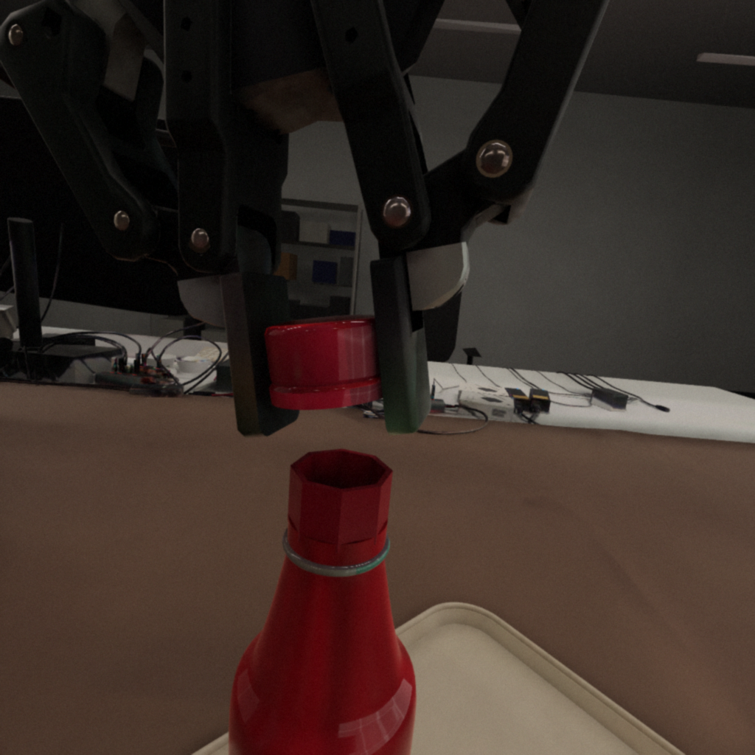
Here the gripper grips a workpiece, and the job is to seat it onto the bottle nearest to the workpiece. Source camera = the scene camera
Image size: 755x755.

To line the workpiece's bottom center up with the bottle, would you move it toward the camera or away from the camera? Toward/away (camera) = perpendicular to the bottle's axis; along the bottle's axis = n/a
toward
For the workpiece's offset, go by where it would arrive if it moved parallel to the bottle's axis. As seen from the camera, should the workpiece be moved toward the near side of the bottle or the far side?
near
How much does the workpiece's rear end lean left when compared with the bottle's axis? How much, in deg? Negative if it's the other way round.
10
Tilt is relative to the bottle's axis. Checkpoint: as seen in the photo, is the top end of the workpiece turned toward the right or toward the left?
left
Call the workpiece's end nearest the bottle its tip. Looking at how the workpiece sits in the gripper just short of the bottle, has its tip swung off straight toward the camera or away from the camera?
Its tip has swung 3° toward the camera.
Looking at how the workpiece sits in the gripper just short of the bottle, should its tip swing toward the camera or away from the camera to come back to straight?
Its tip should swing 3° away from the camera.
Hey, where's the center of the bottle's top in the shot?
(342, 467)
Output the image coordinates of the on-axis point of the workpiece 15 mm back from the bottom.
(327, 330)
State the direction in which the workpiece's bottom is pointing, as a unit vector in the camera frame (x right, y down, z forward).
[0.09, 0.98, 0.17]
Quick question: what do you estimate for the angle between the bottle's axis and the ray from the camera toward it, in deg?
66°
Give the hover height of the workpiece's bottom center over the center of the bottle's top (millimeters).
17.0 mm
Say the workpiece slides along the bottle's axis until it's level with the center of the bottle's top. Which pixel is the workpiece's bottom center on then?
(329, 461)
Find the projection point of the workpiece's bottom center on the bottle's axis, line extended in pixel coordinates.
(347, 398)
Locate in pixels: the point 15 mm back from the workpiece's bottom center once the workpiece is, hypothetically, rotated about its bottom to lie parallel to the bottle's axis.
(338, 330)
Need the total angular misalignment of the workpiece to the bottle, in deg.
11°
